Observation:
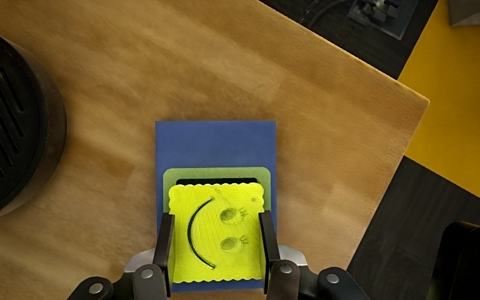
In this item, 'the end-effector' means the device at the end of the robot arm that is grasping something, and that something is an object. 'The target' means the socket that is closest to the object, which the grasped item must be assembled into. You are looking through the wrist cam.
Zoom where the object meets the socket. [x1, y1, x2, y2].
[100, 120, 280, 300]
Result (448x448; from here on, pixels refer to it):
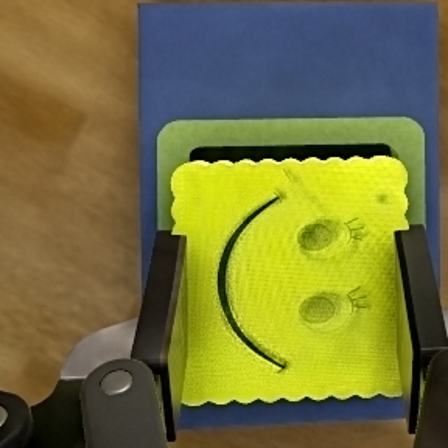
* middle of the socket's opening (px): (293, 252)
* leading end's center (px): (292, 264)
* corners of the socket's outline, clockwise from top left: (183, 147), (399, 143), (400, 354), (186, 363)
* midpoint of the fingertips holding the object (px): (292, 257)
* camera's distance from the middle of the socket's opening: 21.0 cm
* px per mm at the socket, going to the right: 4.2
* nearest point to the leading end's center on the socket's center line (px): (294, 255)
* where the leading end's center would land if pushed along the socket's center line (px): (292, 261)
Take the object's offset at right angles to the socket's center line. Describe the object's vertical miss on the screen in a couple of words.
Too far down
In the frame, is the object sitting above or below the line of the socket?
Below
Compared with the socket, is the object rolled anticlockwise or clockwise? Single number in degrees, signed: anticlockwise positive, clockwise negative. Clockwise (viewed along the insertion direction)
0.6
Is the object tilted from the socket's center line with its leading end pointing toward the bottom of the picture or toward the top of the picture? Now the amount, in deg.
down, 4.7°
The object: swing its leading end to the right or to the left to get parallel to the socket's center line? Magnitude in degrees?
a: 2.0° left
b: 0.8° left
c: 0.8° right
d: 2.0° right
a
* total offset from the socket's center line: 2.2 mm
